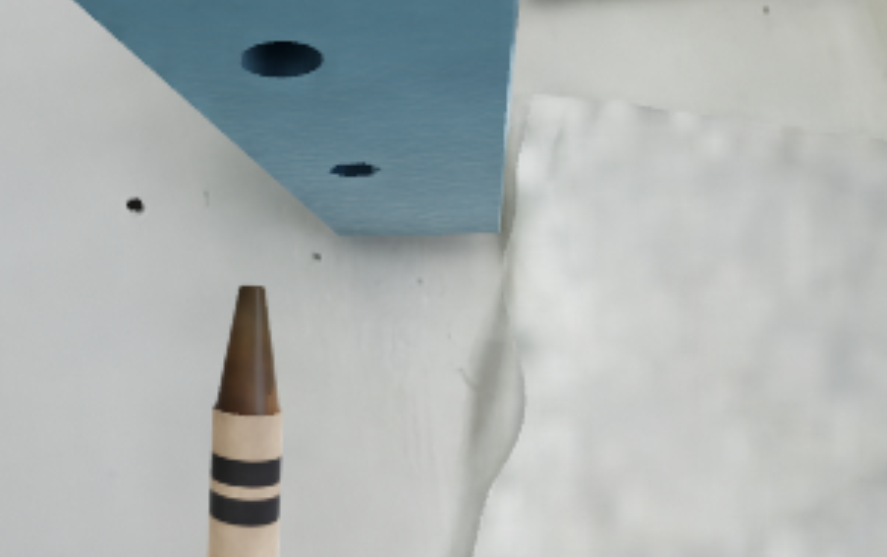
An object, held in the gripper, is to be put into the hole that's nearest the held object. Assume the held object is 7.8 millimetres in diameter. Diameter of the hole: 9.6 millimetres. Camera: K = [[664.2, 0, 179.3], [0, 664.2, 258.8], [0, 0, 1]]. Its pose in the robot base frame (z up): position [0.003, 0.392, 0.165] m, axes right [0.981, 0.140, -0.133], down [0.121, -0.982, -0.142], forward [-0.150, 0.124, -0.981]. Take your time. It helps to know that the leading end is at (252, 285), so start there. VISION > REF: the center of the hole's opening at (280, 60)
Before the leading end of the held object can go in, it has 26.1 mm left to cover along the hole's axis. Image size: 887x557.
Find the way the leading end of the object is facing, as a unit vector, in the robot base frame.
[-0.09, 0.99, 0.13]
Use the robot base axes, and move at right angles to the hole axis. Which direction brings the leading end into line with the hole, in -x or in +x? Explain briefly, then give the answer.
Move right ≈ 2.2 mm, along [1.00, 0.08, -0.01]
Move away from the camera ≈ -0.5 mm, along [-0.01, 0.00, -1.00]
x: 2.2 × 1.0 + -0.5 × -0.01 = 2.2 mm
Answer: +x
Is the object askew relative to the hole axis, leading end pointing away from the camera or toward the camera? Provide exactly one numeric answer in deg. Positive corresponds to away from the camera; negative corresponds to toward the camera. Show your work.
Leading end at (252, 285)
20 mm back along its center line: (245, 465)
If it were straight, that would be at (244, 470)
The difference has a component of 3.9 px away from the camera
At about 1.55 px/mm, that's 3.9 / 1.55 = 2.5 mm
Its tail end leans asin(2.5 / 20) = 7° that way, so its leading end points toward the camera
Answer: -7
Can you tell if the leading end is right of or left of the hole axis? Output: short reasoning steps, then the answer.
Leading end at (252, 285), hole at (280, 60)
Gap along the axis ≈ 26.1 mm
Pushed straight in, it lands at (261, 62)
Its miss has a component of 19.2 px left
Scale that way ≈ 8.7 px/mm
Offset = 19.2 / 8.7 = 2.2 mm
Answer: Left
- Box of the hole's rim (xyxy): [238, 41, 323, 77]
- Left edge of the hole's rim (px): (238, 60)
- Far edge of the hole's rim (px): (279, 77)
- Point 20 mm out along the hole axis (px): (274, 231)
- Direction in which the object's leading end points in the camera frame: [0.04, -1.00, 0.01]
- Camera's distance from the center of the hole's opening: 8.1 cm
